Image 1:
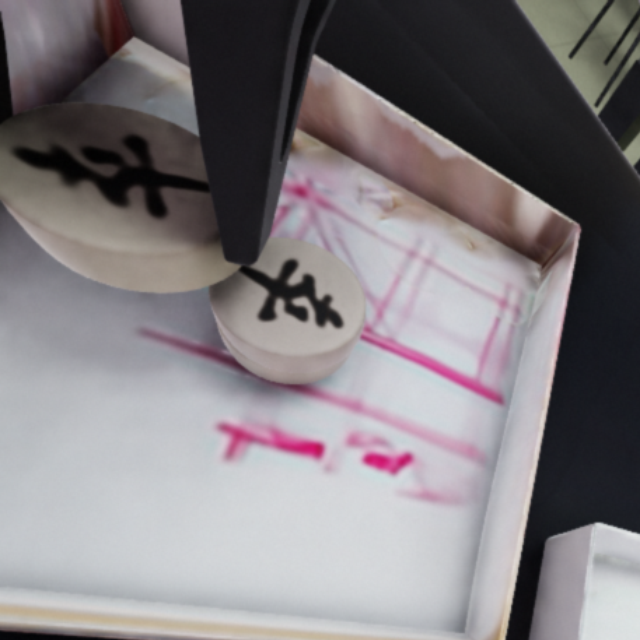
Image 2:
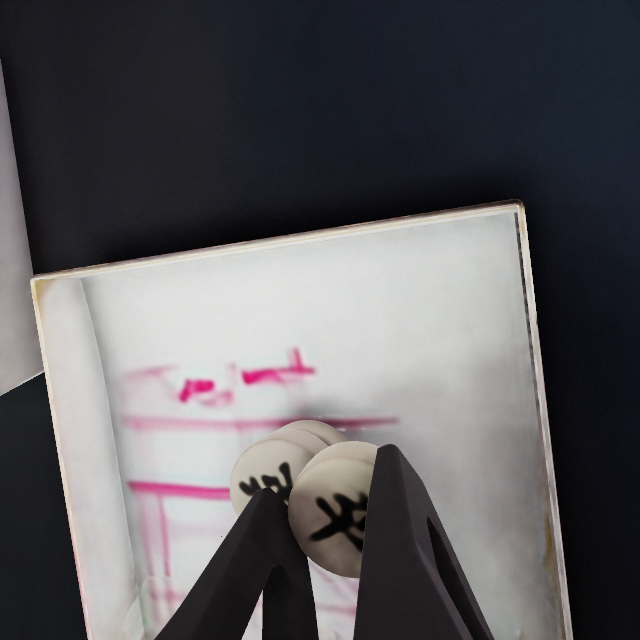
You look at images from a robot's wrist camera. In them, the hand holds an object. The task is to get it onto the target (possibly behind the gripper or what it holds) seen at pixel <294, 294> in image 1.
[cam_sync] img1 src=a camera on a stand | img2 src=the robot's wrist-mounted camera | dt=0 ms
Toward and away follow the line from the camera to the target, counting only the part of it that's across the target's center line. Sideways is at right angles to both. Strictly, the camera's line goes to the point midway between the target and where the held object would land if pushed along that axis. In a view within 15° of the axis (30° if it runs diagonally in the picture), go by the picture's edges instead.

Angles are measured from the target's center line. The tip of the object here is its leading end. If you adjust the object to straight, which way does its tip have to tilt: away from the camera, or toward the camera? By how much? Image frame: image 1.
Away from the camera, 4 degrees
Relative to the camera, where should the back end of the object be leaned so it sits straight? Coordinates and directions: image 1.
Toward the camera
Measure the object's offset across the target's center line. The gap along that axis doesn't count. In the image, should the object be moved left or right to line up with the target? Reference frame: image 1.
Right
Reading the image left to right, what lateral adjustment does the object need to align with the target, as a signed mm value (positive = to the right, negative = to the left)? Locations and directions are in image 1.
+17 mm
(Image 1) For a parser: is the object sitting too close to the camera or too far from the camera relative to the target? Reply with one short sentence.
It is too far from the camera.
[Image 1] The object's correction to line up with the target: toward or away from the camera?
Toward
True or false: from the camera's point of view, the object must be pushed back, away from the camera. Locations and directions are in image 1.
False
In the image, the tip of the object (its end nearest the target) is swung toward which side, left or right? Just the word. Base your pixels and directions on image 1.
left
